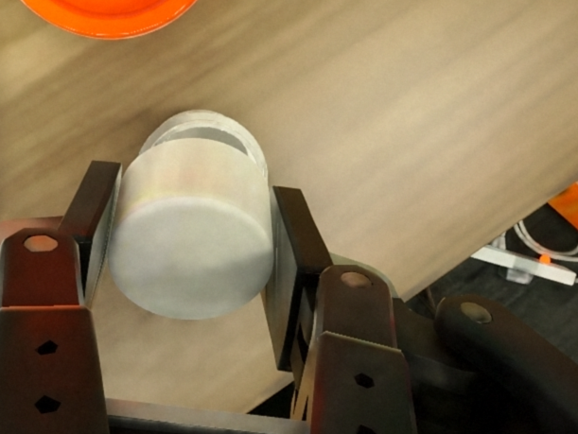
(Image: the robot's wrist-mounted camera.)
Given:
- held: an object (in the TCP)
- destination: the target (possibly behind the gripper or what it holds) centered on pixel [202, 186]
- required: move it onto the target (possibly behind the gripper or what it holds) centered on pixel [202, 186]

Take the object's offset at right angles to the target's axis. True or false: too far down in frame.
True
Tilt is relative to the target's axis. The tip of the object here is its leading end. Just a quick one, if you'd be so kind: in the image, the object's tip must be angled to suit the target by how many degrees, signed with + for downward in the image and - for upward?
+31°
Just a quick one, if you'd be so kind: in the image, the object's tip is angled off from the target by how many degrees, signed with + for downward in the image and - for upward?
-31°
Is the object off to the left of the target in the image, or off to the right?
It's off to the left.
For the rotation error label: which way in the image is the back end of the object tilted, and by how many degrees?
Left, 2°
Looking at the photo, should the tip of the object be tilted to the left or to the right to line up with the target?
To the left.
